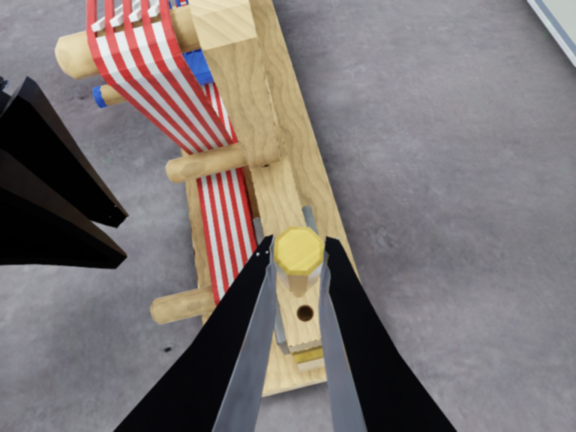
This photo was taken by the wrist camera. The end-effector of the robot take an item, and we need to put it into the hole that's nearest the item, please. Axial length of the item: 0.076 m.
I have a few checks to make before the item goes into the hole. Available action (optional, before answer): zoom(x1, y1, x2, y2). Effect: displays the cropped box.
zoom(240, 240, 350, 350)
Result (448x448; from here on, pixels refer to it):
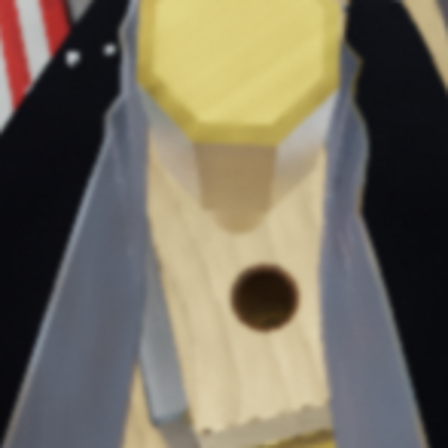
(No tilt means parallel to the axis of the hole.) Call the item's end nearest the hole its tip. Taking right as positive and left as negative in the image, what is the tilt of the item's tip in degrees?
-2°
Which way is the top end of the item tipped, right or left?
It's tipped right.
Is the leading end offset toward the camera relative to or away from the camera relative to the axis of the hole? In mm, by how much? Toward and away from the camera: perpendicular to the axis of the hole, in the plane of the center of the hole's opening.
0 mm
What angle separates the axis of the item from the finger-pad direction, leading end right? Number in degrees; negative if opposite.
0
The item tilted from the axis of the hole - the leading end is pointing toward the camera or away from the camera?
Away
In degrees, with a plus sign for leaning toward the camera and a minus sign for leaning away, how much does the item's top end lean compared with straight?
+13°
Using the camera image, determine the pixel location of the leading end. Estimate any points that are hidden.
(239, 204)
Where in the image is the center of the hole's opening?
(264, 296)
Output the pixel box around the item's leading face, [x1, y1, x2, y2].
[208, 173, 270, 235]
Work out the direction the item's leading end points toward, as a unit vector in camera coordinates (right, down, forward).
[0.02, 0.28, 0.96]
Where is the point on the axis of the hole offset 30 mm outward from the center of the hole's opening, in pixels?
(240, 208)
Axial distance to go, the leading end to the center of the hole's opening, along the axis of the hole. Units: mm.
32 mm
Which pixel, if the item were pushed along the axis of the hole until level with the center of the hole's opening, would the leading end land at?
(265, 299)
